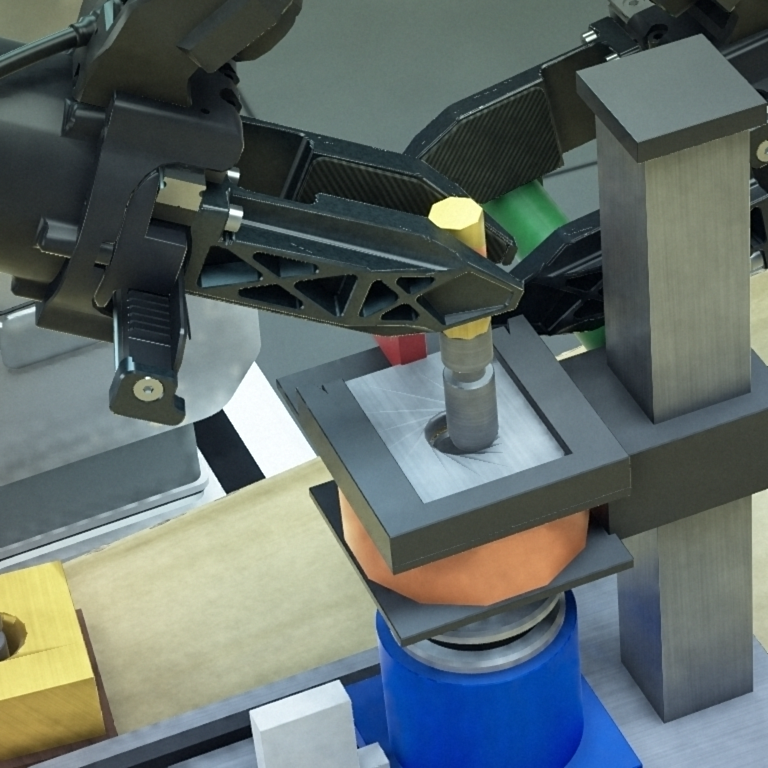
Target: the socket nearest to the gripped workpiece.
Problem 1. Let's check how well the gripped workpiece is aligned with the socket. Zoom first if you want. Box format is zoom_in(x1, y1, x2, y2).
zoom_in(320, 230, 590, 500)
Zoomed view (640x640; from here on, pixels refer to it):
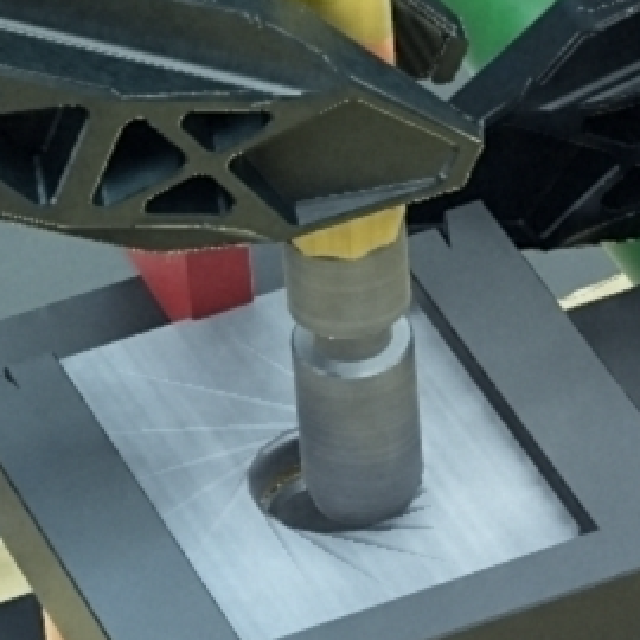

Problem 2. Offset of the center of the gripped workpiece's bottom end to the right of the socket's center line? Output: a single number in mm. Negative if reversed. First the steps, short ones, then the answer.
Lower end at x=364, y=493, socket at x=334, y=476
Gap along the axis ≈ 0.9 mm
Pushed straight in, it lands at x=365, y=500
Its miss has a component of 28.8 px to the right
Scale that way ≈ 10.1 px/mm
Offset = 28.8 / 10.1 = 2.9 mm
Final answer: 2.9

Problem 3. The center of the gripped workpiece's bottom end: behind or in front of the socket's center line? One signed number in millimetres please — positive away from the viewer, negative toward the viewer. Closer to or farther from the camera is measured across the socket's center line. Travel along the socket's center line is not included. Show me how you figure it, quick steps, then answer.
Lower end at x=364, y=493, socket at x=334, y=476
Gap along the axis ≈ 0.9 mm
Pushed straight in, it lands at x=365, y=500
Its miss has a component of 26.6 px toward the viewer
Scale that way ≈ 6.54 px/mm
Offset = 26.6 / 6.54 = 4.1 mm
Final answer: -4.1

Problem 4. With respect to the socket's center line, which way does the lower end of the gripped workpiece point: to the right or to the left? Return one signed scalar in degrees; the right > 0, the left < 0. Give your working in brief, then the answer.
Lower end at x=364, y=493
50 mm back along its center line: x=331, y=94
If it were straight, that would be at x=330, y=91
The difference has a component of 0.7 px to the right
At about 10.61 px/mm, that's 0.7 / 10.61 = 0.1 mm
Its tail end leans asin(0.1 / 50) = 0° that way
Final answer: 0

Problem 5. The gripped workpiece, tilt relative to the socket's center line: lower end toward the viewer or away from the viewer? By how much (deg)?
Away, 1°

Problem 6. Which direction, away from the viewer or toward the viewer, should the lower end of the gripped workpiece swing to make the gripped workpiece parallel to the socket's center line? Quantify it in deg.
Toward, 1°

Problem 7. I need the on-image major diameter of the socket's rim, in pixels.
164 px

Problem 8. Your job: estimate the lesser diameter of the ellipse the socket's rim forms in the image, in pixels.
106 px

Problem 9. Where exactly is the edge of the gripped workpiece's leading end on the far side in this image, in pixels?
x=361, y=457

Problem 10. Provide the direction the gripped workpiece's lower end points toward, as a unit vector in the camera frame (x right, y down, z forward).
[0.08, 0.76, 0.64]

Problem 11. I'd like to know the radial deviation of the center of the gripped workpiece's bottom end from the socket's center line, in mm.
5.0 mm
